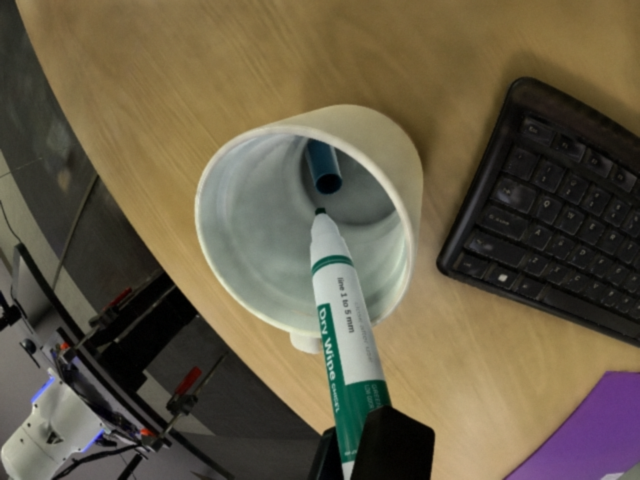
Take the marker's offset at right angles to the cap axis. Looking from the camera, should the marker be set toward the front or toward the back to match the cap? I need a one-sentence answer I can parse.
It should be set toward the front.

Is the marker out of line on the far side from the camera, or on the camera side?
On the far side from the camera, 3.0 mm.

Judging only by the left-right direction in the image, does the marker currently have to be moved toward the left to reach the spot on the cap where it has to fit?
No

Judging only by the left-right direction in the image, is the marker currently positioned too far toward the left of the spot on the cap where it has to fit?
Yes

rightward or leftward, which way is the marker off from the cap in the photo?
leftward
